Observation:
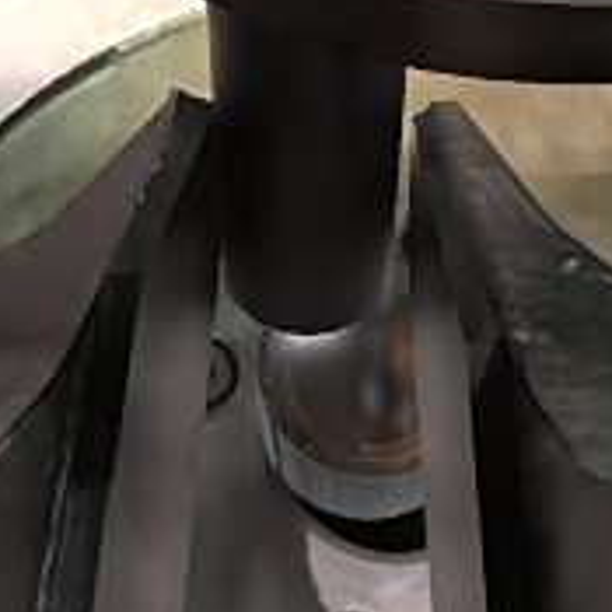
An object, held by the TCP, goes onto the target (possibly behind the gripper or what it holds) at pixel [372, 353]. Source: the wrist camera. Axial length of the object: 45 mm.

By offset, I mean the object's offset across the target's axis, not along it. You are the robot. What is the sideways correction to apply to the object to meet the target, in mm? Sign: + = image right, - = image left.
+7.5 mm

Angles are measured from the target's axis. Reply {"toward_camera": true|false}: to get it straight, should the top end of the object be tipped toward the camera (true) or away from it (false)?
{"toward_camera": true}

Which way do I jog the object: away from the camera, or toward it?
toward
